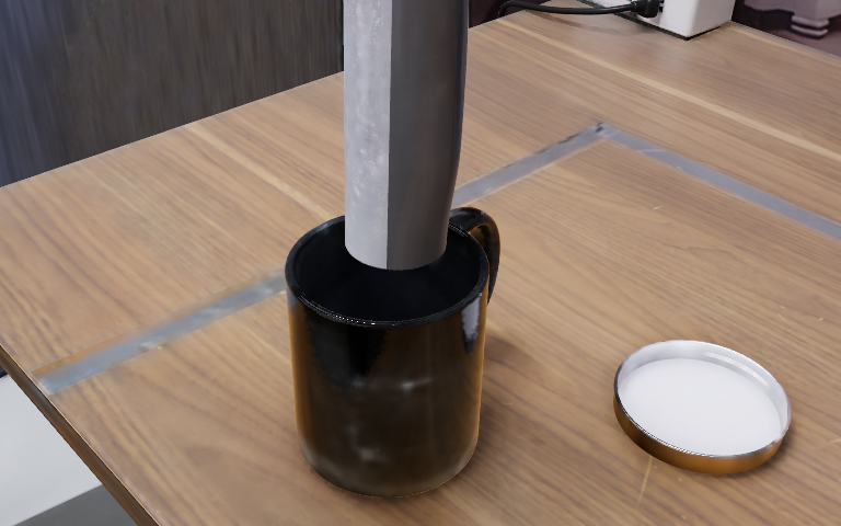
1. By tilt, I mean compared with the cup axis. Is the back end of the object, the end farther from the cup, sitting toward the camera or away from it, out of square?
Away from it
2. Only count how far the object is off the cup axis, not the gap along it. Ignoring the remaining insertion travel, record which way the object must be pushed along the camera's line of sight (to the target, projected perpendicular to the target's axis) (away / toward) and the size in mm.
Toward, 7.4 mm
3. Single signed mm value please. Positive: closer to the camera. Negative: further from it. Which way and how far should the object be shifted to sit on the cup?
7.4
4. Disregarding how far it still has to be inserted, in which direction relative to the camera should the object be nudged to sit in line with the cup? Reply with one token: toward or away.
toward
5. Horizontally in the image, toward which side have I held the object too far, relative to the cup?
The right.
